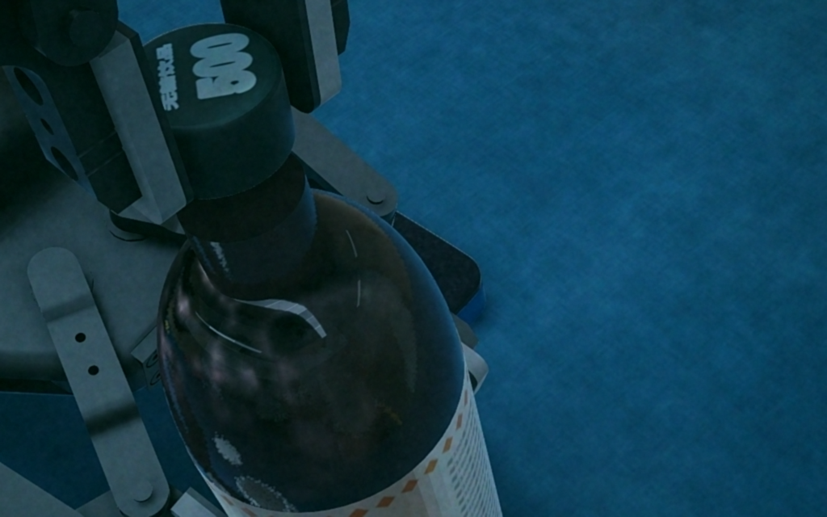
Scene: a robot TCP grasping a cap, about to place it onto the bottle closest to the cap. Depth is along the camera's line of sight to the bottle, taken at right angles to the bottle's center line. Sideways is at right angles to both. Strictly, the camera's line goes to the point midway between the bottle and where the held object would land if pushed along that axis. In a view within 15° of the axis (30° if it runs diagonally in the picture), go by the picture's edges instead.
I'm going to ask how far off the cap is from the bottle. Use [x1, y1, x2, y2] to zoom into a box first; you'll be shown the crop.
[130, 60, 380, 310]
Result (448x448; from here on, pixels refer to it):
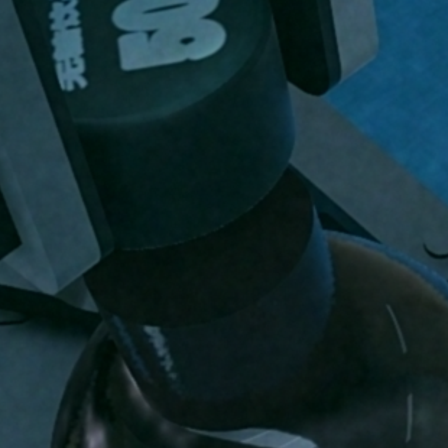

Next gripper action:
Swing the cap's upper end 5° left, pivoting on its lower end. Move the cap 5.2 mm closer to the camera. Then guide it straight on.
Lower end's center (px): (155, 146)
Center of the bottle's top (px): (196, 235)
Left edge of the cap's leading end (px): (17, 191)
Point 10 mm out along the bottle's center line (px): (167, 165)
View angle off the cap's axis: 48°
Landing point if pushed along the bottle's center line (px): (179, 203)
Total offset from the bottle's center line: 5.2 mm
